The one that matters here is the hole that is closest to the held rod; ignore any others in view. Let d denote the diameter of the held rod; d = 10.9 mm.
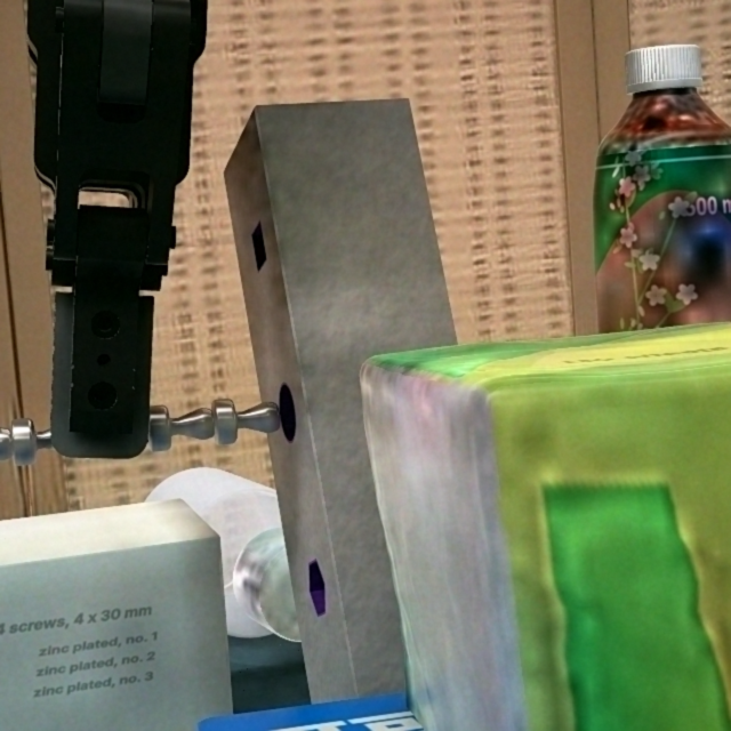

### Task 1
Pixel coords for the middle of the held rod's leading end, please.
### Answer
(278, 416)
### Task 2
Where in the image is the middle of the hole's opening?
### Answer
(287, 412)
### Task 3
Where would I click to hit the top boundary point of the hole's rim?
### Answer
(284, 384)
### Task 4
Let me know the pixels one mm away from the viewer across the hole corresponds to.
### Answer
1.1
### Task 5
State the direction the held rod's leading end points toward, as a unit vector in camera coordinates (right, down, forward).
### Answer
[0.97, -0.09, 0.20]
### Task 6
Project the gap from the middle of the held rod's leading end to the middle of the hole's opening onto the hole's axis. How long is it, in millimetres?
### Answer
2.3 mm
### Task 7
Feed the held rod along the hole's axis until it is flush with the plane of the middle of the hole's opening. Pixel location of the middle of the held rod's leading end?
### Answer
(287, 415)
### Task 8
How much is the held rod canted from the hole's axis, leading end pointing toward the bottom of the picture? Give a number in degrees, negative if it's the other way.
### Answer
1
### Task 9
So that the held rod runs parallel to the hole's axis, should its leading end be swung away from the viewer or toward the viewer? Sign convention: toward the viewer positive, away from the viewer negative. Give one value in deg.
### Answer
-6
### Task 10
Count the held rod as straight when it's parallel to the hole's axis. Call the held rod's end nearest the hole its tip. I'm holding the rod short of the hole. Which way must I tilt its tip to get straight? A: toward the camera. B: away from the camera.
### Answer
B
